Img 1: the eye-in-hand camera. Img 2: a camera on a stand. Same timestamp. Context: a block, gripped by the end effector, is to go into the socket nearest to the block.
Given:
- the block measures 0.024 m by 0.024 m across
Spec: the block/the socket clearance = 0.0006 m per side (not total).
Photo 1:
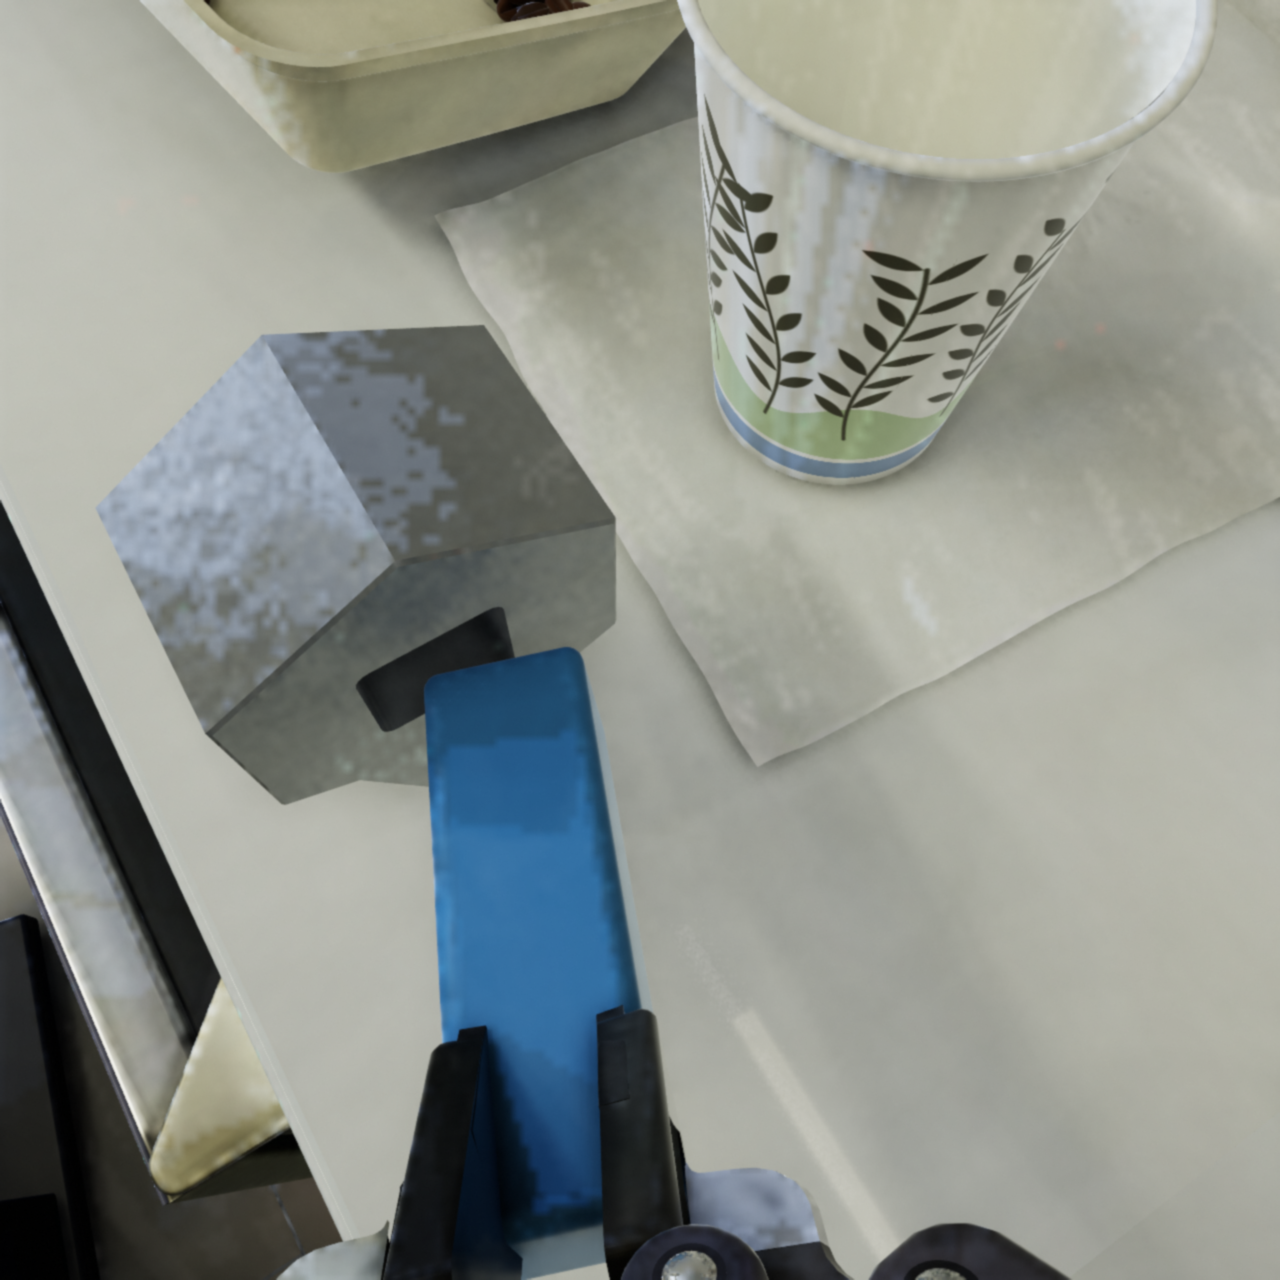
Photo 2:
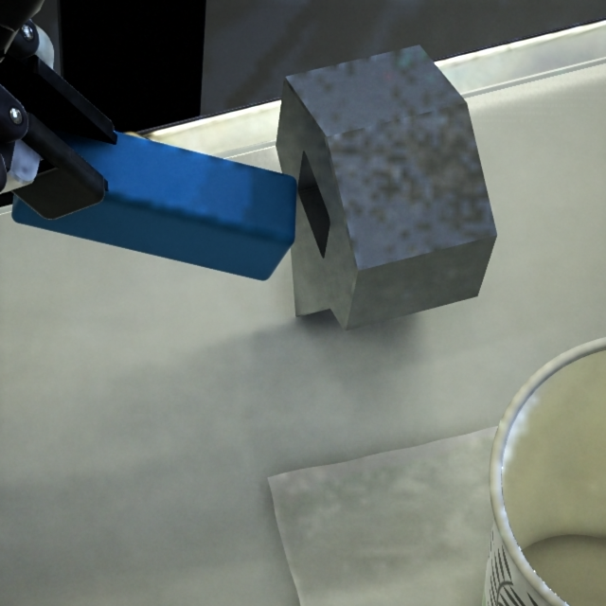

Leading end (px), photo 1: (516, 700)
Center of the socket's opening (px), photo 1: (440, 672)
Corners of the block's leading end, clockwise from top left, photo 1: (420, 671), (577, 637), (603, 726), (462, 756)
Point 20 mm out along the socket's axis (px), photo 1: (500, 775)
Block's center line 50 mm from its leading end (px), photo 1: (553, 1012)
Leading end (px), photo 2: (283, 230)
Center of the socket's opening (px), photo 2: (313, 205)
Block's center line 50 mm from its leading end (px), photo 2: (118, 189)
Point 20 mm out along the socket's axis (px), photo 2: (248, 221)
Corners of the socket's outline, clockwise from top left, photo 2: (303, 147), (330, 220), (323, 261), (297, 190)
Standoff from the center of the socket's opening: 12 mm
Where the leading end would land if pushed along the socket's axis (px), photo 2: (323, 220)
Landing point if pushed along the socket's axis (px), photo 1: (480, 639)
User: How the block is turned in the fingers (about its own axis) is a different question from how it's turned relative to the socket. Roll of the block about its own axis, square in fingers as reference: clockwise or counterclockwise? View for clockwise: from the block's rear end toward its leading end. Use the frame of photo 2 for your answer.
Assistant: Counterclockwise
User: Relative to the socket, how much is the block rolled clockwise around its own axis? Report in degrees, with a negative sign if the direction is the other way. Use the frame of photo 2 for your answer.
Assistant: -3.0
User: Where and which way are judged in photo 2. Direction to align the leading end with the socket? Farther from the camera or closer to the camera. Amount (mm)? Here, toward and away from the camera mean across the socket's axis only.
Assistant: Farther, 7 mm
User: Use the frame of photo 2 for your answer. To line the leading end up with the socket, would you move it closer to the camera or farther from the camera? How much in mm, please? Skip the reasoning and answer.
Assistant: Farther, 7 mm
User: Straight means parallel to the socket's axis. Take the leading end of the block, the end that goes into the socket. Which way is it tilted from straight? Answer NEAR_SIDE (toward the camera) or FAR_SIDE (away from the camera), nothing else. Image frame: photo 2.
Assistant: FAR_SIDE
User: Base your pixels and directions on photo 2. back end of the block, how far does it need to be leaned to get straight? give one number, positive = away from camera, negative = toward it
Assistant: +5.7°
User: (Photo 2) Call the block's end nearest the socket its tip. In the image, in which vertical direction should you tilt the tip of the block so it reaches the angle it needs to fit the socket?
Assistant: Up
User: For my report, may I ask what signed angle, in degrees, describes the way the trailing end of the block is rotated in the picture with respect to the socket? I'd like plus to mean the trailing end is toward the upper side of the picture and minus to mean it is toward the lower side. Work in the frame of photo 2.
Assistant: +26.7°
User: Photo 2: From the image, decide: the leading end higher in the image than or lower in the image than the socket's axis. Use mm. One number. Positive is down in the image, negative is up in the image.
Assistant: 5
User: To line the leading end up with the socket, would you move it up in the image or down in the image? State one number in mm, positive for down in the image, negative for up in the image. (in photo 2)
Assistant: -5
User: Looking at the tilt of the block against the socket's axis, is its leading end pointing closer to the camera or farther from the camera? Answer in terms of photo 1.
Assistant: Farther
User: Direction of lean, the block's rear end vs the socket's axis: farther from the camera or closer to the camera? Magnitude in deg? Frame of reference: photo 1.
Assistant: Closer, 19.3 deg
